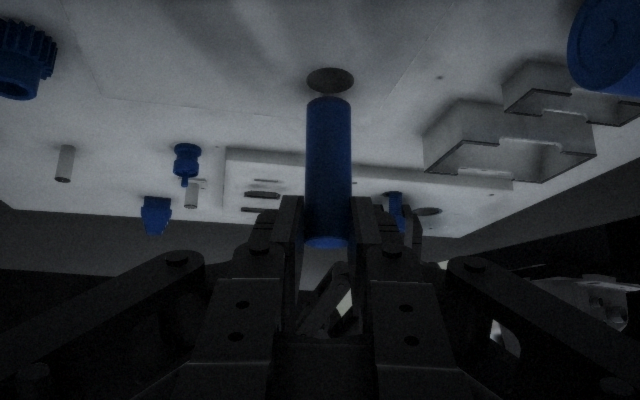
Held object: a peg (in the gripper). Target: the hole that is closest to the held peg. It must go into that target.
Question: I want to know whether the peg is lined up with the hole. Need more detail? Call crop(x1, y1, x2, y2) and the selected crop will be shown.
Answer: crop(190, 10, 480, 300)
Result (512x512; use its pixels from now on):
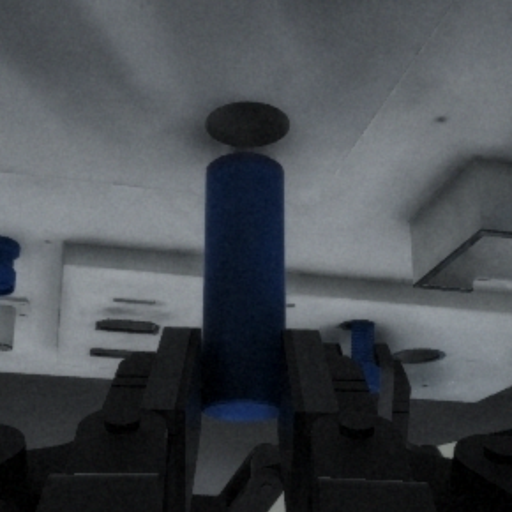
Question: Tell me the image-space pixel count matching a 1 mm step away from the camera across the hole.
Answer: 2.7
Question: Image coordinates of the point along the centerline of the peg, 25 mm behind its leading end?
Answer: (243, 285)
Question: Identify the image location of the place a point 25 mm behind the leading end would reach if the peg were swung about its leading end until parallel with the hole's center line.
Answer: (244, 285)
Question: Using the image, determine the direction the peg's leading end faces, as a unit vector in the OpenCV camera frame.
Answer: [0.02, -0.95, 0.30]
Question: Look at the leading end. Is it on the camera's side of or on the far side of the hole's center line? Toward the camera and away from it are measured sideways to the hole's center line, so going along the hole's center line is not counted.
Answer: Far side
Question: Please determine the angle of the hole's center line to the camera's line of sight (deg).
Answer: 58.5 degrees
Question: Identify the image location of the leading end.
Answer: (244, 170)
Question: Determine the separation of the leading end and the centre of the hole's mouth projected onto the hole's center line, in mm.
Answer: 6.8 mm
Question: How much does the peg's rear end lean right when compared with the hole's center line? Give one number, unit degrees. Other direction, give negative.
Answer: -0.3
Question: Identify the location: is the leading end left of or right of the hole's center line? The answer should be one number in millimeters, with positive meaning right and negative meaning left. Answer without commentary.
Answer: -0.5
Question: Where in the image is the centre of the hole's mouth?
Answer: (247, 126)
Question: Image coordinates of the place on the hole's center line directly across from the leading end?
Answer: (247, 156)
